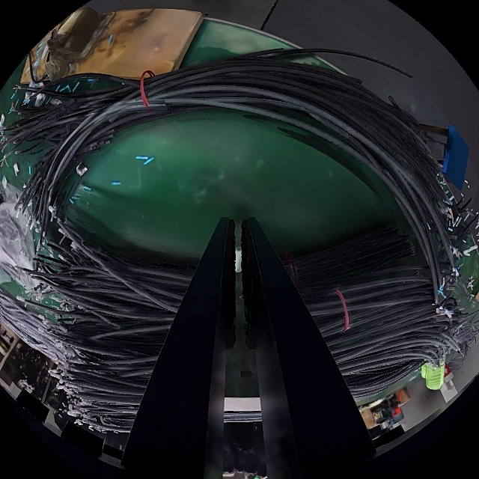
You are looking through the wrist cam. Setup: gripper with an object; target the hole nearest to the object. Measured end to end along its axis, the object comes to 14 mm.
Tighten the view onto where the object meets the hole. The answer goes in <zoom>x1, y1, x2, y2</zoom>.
<zoom>190, 240, 290, 340</zoom>
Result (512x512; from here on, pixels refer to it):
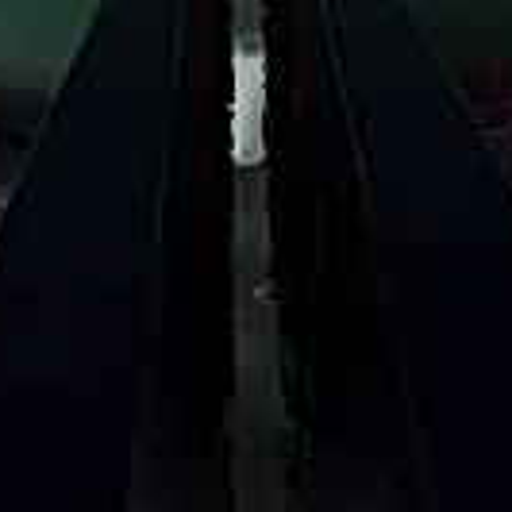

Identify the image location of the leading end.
(244, 168)

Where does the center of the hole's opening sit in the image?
(280, 296)

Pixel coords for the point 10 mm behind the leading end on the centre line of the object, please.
(246, 76)

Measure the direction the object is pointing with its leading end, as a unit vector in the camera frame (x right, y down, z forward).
[-0.02, 0.93, 0.36]

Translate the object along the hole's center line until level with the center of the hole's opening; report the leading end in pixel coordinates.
(244, 235)

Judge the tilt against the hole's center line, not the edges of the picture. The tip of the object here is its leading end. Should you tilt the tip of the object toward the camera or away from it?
away

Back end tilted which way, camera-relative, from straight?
Away from the camera.

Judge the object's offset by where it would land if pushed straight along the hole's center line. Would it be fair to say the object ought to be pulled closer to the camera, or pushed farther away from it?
pulled

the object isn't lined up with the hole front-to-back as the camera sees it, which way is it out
back, away from the camera

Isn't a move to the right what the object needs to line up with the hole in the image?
Yes

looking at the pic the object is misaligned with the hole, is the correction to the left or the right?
to the right

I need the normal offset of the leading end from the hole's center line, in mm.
9.6
